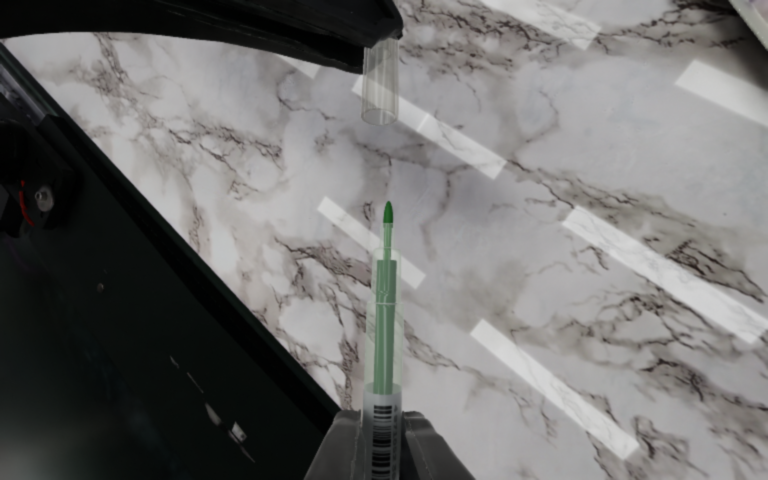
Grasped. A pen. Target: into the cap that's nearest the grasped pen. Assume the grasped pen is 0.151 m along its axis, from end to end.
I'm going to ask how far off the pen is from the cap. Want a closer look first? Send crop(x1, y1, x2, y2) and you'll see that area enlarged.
crop(270, 40, 560, 330)
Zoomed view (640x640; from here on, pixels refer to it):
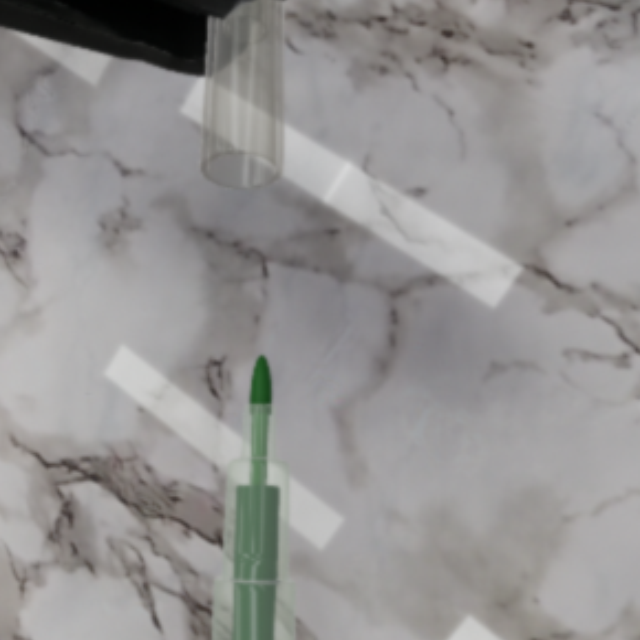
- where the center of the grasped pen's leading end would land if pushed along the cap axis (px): (266, 172)
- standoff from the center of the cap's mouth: 23 mm
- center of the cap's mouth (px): (241, 171)
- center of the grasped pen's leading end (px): (262, 354)
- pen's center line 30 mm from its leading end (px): (254, 605)
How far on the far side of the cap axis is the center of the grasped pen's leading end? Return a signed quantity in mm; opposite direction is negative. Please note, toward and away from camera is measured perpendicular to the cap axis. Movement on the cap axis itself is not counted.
0
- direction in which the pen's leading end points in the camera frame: [0.03, -0.99, 0.10]
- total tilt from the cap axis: 1 deg
